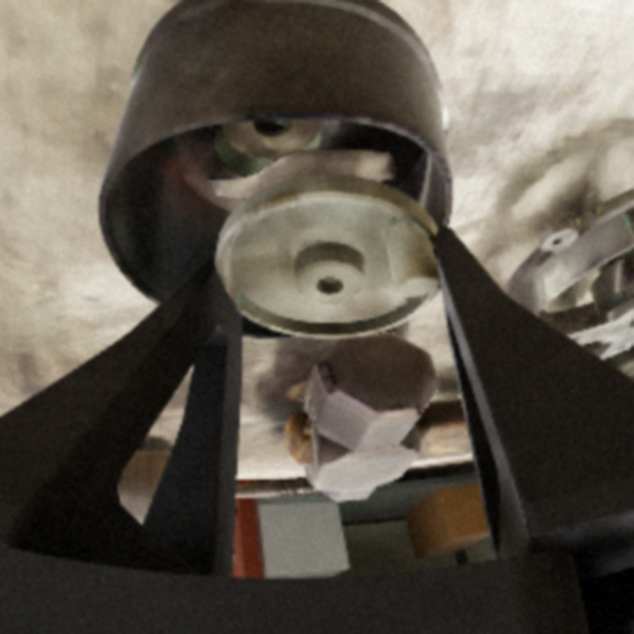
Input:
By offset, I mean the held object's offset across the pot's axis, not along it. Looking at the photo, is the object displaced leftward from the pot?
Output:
No
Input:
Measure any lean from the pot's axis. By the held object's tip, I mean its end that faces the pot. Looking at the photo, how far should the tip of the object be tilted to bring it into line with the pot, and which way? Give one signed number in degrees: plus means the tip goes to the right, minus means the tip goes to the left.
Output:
-10°
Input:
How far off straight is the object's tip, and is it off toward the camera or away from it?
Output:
5°, away from the camera
